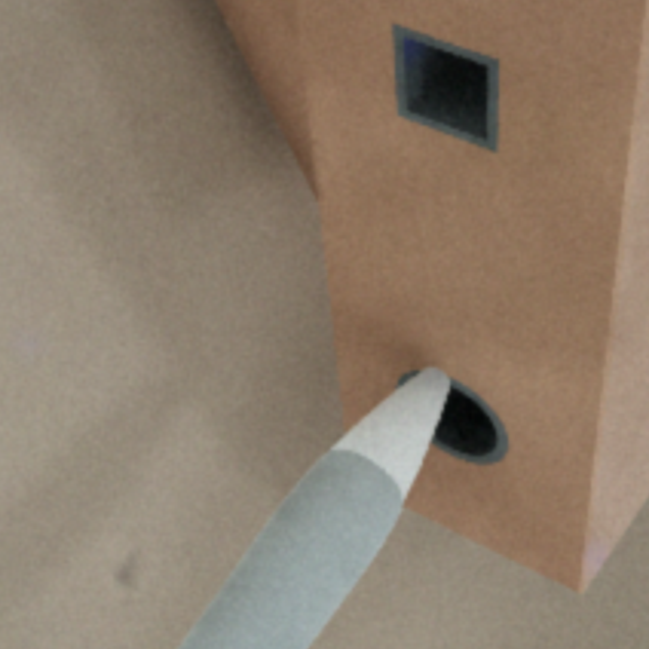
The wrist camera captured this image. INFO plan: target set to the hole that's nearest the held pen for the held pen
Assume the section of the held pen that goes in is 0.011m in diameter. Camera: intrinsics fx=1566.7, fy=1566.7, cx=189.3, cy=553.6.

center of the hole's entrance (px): (451, 418)
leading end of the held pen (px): (437, 376)
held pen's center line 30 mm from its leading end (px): (289, 584)
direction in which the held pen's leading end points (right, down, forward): [0.56, -0.74, 0.37]
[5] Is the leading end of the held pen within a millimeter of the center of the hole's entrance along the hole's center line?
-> yes
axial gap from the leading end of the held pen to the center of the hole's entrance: 0.3 mm
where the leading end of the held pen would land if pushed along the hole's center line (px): (439, 375)
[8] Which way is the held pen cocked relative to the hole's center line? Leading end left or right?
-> left
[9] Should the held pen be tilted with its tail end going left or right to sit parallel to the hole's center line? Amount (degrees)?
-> left, 2°
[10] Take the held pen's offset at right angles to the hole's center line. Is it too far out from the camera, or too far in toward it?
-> Too far in toward the camera, 5.7 mm.
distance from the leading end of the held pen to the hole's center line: 7.0 mm
